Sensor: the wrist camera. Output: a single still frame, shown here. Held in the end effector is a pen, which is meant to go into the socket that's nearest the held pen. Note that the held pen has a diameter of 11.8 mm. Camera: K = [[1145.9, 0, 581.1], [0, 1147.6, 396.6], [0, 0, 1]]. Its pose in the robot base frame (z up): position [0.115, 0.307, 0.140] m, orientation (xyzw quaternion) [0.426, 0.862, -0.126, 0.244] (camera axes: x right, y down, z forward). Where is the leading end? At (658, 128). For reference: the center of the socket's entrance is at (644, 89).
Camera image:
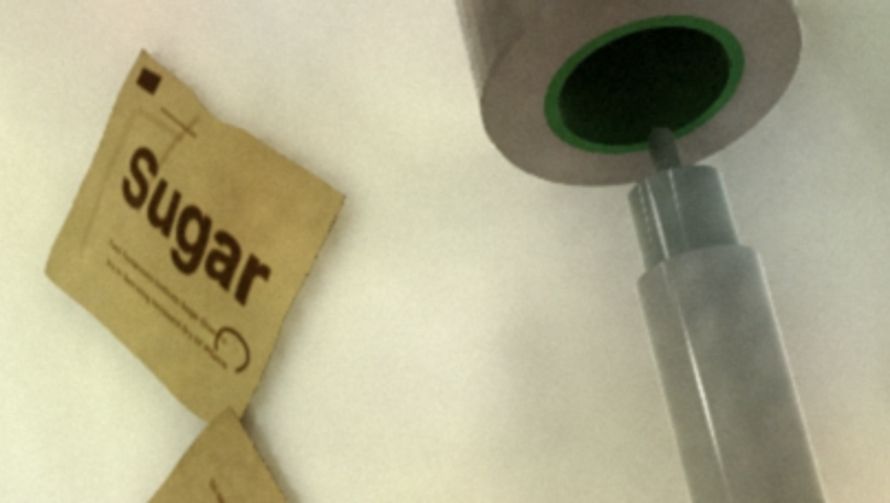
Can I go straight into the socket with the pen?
No. Tilt the pen's rear end 2 deg right and 6 deg toward the camera, pivoting on its leading end. Move the pen 3.6 mm toward the camera. Then push it straight in.
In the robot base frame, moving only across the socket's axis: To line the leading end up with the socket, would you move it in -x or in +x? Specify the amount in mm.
1.5 mm -x
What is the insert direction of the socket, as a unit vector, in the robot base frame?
[-0.47, -0.86, -0.20]
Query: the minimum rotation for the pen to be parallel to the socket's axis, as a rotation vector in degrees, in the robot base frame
[4, -3, 4]
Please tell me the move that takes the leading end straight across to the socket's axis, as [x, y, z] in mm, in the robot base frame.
[-1.5, 0.0, 3.3]
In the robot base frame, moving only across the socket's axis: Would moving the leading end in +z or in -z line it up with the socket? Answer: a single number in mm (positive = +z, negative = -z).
3.3
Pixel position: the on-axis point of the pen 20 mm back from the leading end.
(709, 319)
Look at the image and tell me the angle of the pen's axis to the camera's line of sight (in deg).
62
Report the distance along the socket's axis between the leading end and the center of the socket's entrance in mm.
2.1 mm
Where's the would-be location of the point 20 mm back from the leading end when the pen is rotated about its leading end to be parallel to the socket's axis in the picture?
(714, 308)
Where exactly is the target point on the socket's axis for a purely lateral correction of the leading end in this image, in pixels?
(650, 107)
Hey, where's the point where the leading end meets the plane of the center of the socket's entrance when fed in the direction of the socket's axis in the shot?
(652, 111)
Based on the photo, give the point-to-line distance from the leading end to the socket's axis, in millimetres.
3.6
